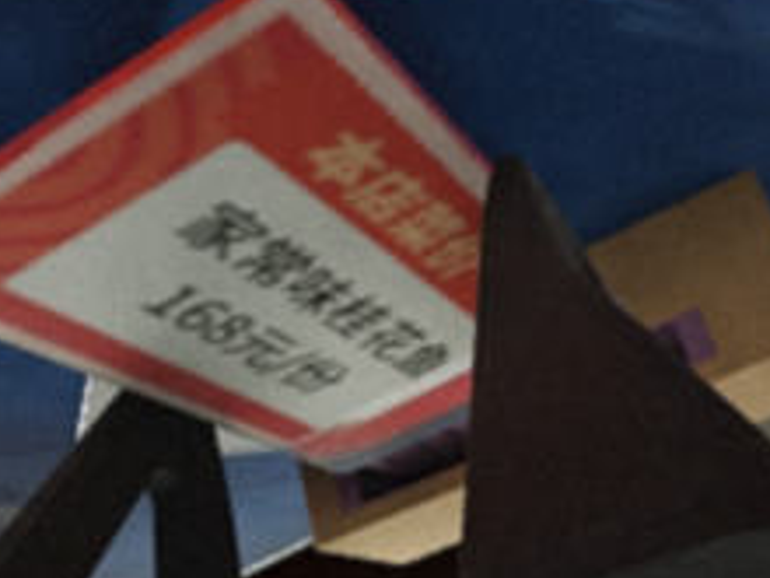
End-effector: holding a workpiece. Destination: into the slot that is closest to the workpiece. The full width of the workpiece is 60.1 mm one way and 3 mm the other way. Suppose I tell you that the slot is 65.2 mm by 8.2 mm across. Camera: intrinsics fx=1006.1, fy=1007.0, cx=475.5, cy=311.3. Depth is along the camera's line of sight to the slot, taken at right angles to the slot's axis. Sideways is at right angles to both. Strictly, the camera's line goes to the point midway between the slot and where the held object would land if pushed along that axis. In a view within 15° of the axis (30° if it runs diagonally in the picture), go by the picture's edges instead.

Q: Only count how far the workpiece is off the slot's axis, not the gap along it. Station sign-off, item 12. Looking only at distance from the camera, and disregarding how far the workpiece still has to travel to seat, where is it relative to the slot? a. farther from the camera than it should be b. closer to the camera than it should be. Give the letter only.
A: a
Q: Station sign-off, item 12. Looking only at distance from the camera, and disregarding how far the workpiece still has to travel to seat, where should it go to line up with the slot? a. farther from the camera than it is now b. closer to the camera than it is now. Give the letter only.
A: b
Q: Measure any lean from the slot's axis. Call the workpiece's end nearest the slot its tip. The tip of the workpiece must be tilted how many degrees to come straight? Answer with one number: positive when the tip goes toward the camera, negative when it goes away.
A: -4°
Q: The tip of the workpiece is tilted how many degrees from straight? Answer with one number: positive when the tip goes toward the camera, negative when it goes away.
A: +4°
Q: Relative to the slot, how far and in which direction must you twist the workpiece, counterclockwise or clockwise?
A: Twist it 2° clockwise.
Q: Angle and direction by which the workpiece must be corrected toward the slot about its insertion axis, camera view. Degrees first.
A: 2° clockwise
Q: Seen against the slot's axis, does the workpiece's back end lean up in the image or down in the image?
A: Up
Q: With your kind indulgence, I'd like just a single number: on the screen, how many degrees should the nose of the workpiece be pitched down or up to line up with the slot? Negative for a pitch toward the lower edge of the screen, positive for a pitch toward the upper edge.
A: +3°
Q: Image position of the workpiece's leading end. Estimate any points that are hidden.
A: (481, 401)
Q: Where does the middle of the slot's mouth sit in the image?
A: (511, 416)
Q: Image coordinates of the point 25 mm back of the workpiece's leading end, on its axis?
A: (407, 354)
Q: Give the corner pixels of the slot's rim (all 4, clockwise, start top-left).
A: (353, 462), (673, 321), (691, 364), (363, 503)
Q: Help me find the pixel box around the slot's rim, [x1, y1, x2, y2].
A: [353, 321, 691, 503]
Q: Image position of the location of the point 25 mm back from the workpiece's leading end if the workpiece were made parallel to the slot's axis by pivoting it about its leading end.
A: (411, 364)
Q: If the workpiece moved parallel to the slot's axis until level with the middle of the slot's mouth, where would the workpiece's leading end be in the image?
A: (498, 410)
